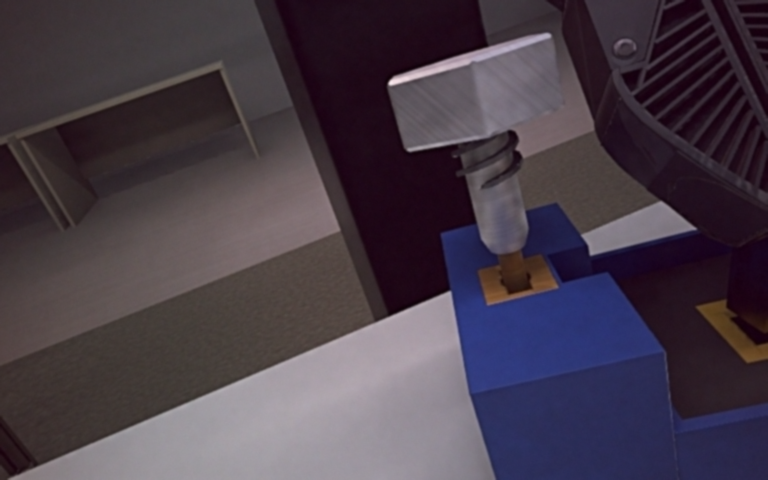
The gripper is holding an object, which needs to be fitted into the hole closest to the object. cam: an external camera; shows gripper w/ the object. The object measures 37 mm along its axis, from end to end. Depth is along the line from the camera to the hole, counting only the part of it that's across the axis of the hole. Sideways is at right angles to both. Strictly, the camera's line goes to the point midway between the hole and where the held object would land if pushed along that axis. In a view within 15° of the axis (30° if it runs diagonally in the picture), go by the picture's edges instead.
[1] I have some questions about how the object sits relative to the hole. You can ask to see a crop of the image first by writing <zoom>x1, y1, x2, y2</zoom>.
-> <zoom>538, 190, 768, 420</zoom>
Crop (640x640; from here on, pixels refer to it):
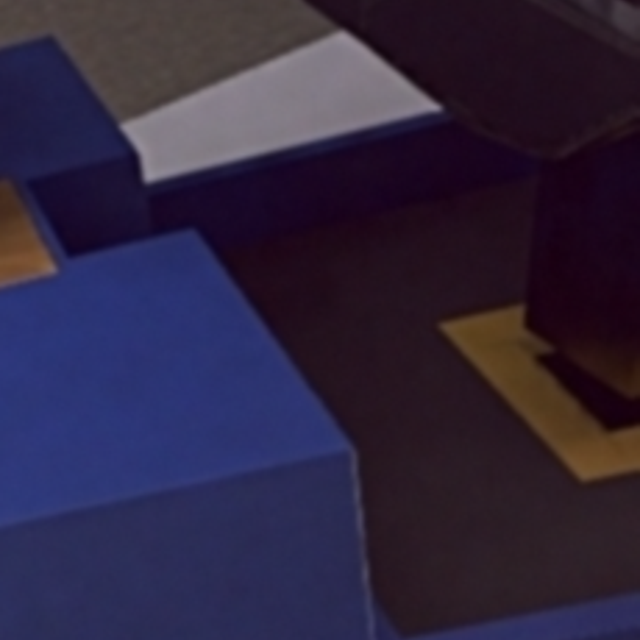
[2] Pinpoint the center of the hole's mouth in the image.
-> [600, 374]
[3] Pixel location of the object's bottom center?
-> [594, 352]
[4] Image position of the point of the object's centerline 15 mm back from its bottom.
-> [606, 231]
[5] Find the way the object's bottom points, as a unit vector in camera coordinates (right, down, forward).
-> [0.30, 0.78, 0.55]
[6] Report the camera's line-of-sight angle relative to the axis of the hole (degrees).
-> 52
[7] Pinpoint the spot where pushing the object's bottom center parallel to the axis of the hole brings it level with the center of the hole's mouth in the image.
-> [594, 394]
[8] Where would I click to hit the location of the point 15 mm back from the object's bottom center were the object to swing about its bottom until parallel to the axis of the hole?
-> [591, 216]
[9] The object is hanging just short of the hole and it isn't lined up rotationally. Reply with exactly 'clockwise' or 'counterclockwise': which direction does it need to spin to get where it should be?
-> clockwise
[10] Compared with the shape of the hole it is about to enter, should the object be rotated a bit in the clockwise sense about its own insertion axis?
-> Yes
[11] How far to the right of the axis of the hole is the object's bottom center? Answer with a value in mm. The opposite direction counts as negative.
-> -1
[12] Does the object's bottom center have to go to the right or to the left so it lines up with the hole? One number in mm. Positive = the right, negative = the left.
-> 1
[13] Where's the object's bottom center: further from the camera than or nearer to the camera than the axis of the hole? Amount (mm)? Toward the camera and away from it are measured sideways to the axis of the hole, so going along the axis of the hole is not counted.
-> 3 mm nearer
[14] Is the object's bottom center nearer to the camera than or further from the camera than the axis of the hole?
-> Nearer
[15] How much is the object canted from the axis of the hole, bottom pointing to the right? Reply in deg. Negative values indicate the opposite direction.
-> -4
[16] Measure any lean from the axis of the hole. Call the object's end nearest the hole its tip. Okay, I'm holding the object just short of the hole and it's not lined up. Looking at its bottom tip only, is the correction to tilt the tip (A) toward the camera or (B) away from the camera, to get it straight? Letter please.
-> A
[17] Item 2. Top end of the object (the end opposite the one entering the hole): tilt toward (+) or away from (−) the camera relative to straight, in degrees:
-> 8°
